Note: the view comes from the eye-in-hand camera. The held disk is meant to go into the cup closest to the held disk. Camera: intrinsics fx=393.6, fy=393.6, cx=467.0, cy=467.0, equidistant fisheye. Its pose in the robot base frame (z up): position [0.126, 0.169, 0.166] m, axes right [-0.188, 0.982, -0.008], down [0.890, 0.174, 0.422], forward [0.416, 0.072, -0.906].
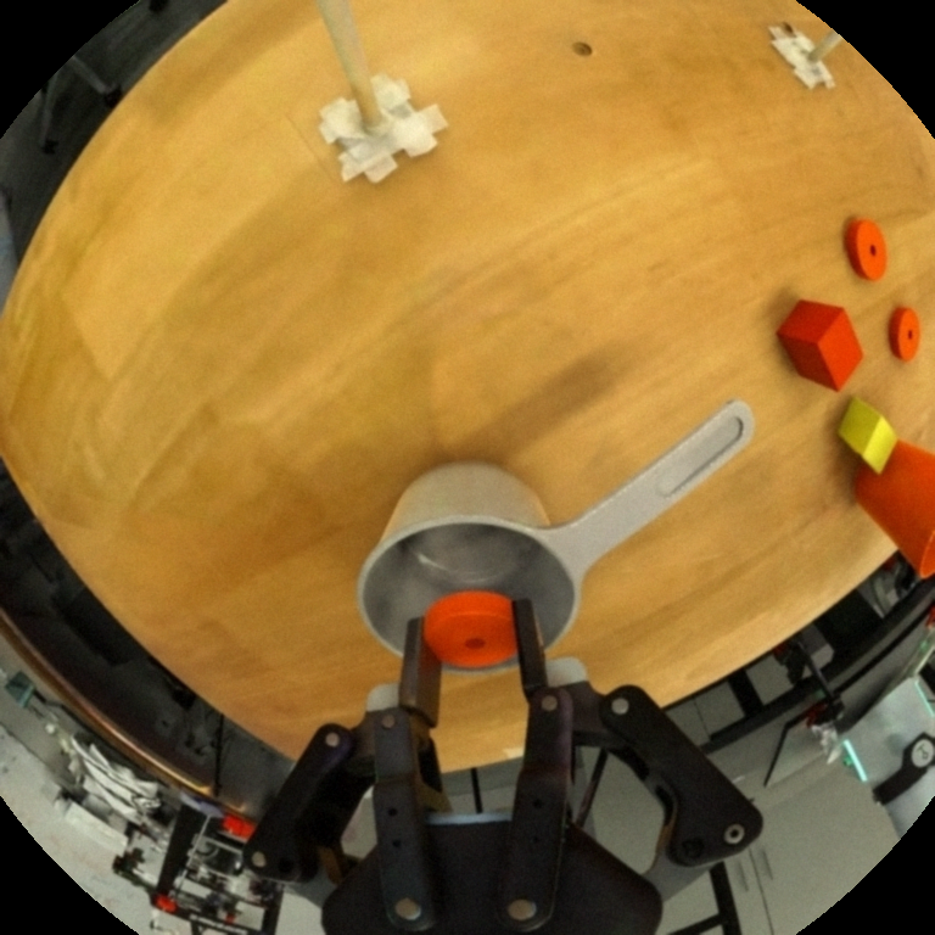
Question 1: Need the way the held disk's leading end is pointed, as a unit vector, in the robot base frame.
[-0.11, -0.05, -0.99]

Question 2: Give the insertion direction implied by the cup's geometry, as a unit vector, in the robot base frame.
[0.00, 0.00, -1.00]

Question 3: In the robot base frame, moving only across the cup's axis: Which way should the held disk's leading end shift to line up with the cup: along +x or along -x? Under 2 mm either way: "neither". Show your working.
Move right ≈ -1.7 mm, along [-0.19, 0.98, 0.00]
Move to the far side ≈ -1.1 mm, along [0.98, 0.19, 0.00]
x: -1.7 × -0.19 + -1.1 × 0.98 = -0.8 mm
So: neither

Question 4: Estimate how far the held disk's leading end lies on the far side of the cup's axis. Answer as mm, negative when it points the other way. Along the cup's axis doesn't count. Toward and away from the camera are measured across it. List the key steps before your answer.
Leading end at (473, 621), cup at (468, 611)
Gap along the axis ≈ 4.2 mm
Pushed straight in, it lands at (473, 613)
Its miss has a component of 2.0 px to the far side
Scale that way ≈ 1.78 px/mm
Offset = 2.0 / 1.78 = 1.1 mm
So: 1.1

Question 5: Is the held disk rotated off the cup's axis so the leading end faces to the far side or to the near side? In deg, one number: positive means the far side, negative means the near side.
-7

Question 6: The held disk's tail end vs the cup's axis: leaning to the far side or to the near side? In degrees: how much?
7 degrees to the far side

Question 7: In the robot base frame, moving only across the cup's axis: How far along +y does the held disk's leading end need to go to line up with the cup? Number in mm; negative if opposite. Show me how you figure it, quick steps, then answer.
Move right ≈ -1.7 mm, along [-0.19, 0.98, 0.00]
Move to the far side ≈ -1.1 mm, along [0.98, 0.19, 0.00]
y: -1.7 × 0.98 + -1.1 × 0.19 = -1.9 mm
So: -1.9

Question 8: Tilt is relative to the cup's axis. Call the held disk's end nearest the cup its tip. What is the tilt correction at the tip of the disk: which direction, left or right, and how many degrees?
Right, 2°

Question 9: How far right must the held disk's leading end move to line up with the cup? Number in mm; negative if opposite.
-1.7

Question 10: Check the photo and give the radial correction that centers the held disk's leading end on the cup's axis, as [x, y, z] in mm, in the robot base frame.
[-0.8, -1.9, 0.0]

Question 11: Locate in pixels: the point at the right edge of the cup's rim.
(573, 608)

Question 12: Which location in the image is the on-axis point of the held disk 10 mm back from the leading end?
(474, 643)

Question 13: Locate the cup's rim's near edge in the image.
(468, 523)

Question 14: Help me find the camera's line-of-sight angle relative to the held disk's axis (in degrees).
54

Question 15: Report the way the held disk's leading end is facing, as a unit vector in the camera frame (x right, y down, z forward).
[-0.02, -0.53, 0.85]

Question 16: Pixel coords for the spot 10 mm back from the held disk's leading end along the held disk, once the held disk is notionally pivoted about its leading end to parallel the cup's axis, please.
(473, 641)

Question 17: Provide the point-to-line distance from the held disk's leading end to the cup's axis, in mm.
2.1
